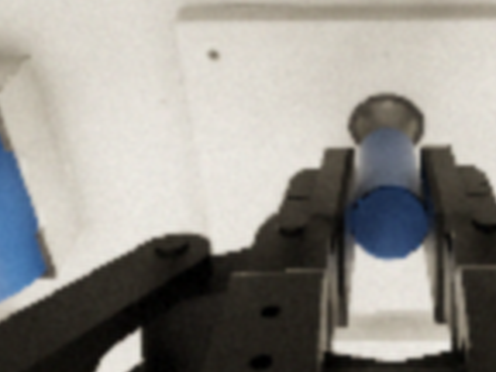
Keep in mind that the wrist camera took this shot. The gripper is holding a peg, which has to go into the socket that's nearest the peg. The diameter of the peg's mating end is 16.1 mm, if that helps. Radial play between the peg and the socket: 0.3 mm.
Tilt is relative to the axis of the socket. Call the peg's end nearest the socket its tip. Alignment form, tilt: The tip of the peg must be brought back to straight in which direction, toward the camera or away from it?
The tip must be brought back 23° toward the camera.
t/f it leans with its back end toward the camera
true
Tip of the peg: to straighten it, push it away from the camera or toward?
Toward
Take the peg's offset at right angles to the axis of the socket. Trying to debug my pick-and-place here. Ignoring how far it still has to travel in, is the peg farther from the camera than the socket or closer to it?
Farther
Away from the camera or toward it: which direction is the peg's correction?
Toward the camera.
